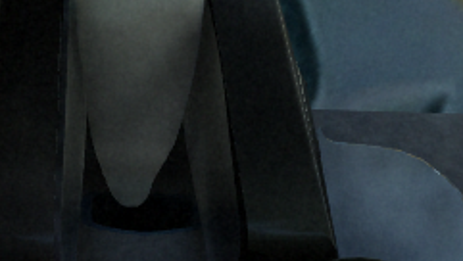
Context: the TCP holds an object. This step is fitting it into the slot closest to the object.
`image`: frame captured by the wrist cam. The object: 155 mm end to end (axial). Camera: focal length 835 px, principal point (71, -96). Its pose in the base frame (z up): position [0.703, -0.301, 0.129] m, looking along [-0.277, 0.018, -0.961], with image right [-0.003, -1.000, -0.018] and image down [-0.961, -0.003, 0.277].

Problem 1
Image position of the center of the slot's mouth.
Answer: (142, 213)
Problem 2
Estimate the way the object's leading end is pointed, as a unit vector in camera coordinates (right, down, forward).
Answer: [0.01, 0.83, 0.56]
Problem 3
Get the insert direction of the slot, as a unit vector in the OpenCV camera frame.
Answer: [0.01, 0.81, 0.58]
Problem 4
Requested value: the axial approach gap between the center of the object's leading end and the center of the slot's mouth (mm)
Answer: 1
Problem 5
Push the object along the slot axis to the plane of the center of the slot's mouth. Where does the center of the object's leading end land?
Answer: (129, 200)
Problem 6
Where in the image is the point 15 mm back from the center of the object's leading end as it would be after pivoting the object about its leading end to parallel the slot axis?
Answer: (134, 108)
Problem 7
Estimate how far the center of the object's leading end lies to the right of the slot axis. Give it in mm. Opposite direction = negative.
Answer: -2
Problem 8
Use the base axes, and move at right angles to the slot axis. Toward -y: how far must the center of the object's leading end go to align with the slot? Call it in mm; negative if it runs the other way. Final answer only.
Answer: 1
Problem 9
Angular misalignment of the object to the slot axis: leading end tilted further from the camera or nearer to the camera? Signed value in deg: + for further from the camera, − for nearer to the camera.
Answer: -2
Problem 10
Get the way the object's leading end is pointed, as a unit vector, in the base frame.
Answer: [-0.95, 0.00, -0.31]
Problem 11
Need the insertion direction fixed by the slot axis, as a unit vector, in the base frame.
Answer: [-0.94, 0.00, -0.33]
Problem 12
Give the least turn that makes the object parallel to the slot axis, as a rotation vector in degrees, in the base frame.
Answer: [0, -2, 0]
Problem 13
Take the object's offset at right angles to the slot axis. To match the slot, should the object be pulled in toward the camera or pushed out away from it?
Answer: Pulled in
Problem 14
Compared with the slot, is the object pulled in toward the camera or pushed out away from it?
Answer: Pushed out
